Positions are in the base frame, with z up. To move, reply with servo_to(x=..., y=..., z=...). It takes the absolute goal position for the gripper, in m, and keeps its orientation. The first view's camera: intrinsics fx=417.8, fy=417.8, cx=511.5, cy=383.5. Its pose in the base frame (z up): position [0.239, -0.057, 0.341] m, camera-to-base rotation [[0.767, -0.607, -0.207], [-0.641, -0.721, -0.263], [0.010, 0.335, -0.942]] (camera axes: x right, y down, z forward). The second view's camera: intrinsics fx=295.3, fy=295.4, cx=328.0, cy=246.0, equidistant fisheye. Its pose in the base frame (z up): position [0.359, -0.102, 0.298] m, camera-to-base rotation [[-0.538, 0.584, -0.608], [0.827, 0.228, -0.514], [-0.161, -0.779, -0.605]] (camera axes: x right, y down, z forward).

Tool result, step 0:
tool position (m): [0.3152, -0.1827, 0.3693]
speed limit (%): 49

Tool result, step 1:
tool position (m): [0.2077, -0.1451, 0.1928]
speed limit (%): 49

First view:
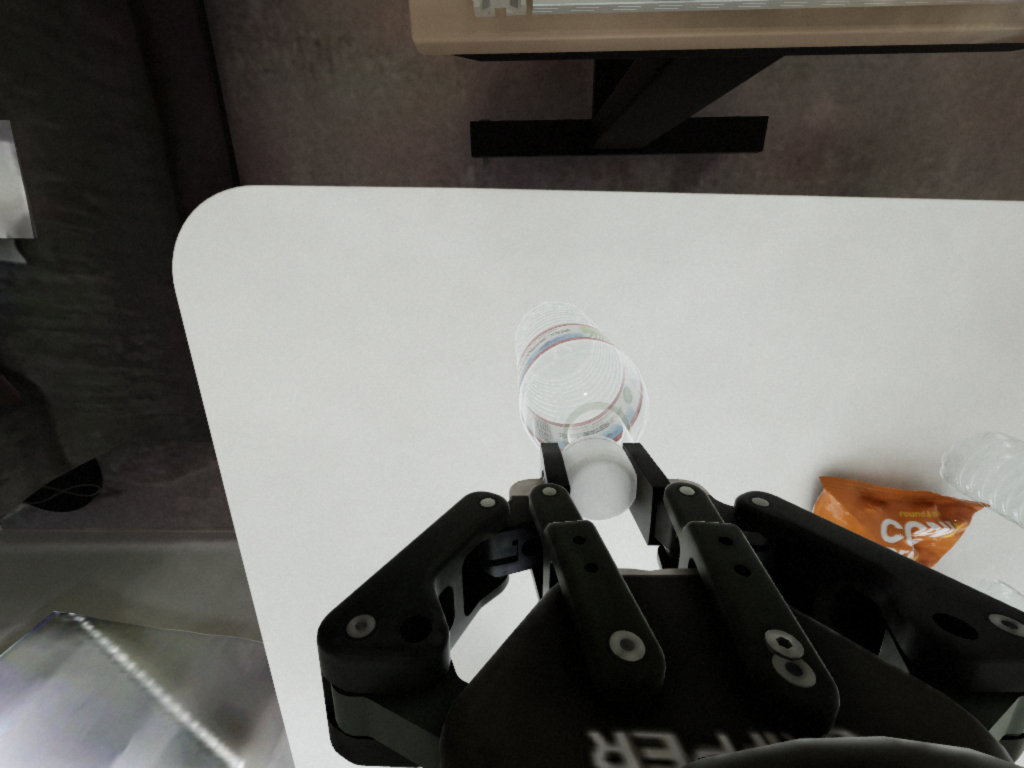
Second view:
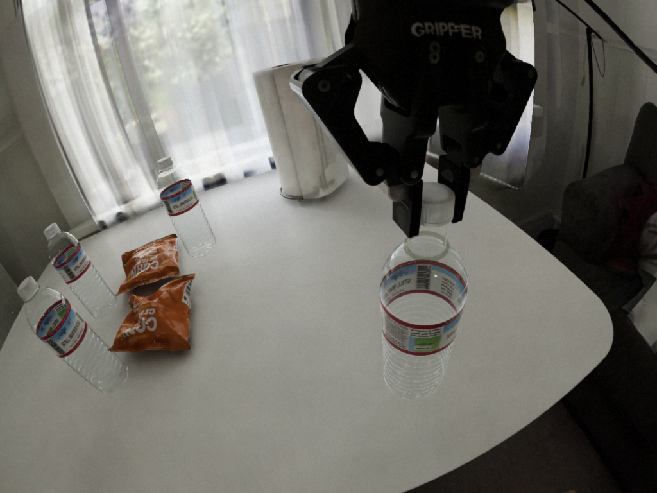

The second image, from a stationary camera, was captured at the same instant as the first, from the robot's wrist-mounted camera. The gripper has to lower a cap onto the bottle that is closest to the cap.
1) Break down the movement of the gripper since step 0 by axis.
[-0.1075, 0.0376, -0.1765]
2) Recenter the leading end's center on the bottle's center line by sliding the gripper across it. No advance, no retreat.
servo_to(x=0.2150, y=-0.1446, z=0.1928)
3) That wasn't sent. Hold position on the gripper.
servo_to(x=0.2077, y=-0.1451, z=0.1928)
